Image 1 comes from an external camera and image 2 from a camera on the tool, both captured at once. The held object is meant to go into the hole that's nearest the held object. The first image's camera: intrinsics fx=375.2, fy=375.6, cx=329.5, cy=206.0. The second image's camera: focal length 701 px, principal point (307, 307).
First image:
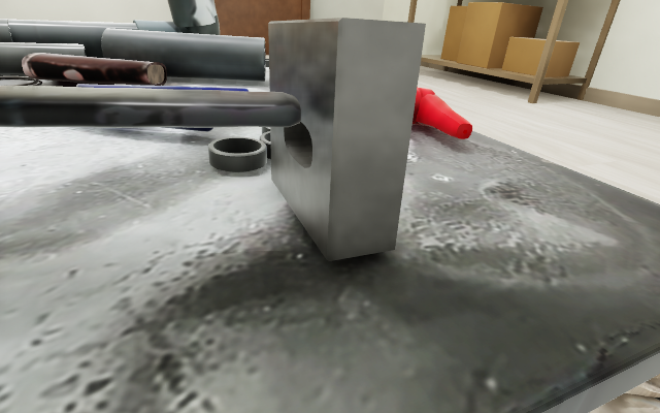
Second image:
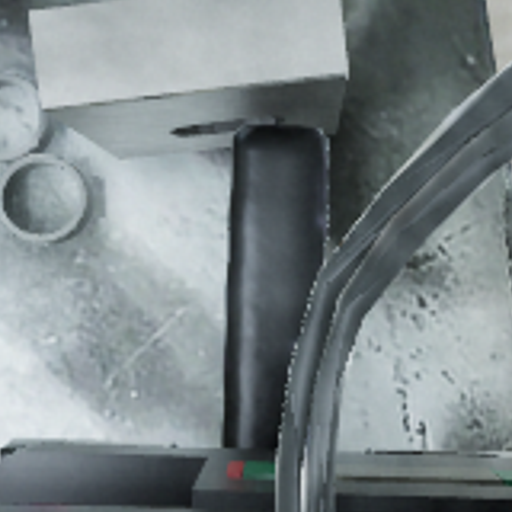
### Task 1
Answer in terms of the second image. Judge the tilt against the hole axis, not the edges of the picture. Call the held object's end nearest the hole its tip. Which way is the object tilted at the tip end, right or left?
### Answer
Right
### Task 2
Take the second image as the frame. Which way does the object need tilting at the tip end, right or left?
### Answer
Left
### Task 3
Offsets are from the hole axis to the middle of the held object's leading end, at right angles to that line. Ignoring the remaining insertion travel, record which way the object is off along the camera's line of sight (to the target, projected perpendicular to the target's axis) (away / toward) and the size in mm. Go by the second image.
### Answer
Toward, 11.2 mm
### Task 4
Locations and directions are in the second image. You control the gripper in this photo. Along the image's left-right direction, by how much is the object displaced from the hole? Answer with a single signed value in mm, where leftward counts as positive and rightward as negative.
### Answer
-11.5 mm
